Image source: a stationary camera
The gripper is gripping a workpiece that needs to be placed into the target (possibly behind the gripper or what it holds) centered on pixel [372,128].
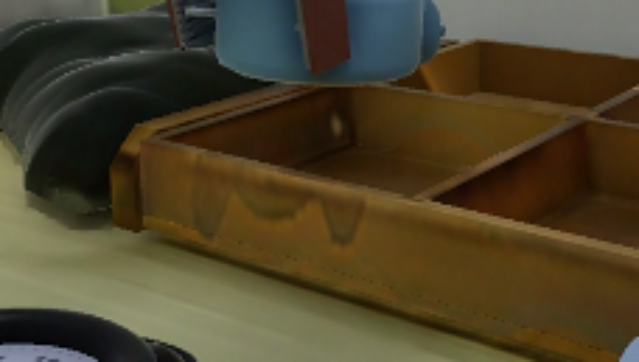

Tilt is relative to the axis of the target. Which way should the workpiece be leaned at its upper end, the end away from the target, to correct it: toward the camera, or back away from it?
Toward the camera

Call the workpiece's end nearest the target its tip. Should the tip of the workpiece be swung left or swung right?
It should be swung right.

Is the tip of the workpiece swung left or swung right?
It's swung left.

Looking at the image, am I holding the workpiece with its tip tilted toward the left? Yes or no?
Yes

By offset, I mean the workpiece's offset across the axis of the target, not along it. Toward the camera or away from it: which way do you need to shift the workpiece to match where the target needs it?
Toward

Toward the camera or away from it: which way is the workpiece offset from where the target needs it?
Away

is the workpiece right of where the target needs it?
no
